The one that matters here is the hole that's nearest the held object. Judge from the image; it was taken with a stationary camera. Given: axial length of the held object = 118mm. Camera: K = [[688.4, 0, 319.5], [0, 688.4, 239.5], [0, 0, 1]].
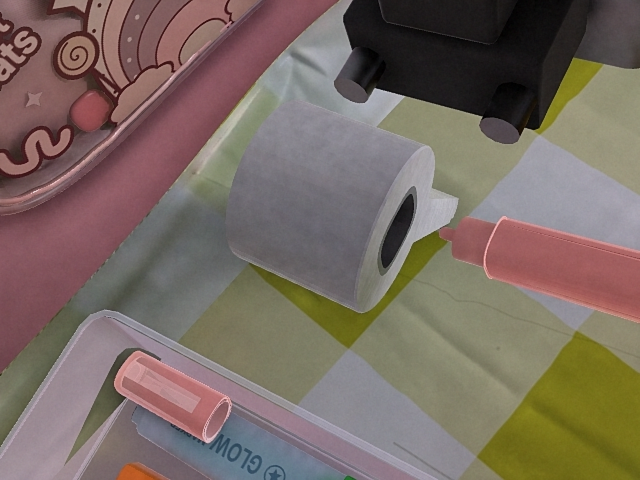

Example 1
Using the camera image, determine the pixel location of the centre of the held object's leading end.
(439, 231)
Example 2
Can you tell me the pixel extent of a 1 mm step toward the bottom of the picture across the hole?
3.7
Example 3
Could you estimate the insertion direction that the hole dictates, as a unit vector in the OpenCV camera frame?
[-0.87, -0.37, 0.33]
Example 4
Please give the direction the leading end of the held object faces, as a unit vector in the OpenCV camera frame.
[-0.80, -0.25, 0.55]
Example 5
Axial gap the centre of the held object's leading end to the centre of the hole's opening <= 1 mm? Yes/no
no
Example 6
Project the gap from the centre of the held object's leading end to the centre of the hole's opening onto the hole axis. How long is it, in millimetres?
10.8 mm
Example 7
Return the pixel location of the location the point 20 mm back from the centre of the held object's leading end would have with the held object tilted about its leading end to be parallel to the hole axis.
(513, 261)
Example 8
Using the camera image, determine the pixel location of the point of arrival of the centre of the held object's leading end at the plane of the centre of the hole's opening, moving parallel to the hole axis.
(401, 216)
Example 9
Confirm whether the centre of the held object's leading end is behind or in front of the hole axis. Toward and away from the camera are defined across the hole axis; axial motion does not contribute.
in front
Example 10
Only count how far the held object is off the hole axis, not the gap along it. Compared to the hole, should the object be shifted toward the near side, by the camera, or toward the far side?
Toward the far side, 2.8 mm.
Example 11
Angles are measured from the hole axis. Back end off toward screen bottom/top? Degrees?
Toward screen top, 6°
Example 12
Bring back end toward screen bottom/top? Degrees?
Toward screen bottom, 6°
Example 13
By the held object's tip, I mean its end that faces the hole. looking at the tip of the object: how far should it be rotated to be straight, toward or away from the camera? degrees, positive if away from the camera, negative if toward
-14°
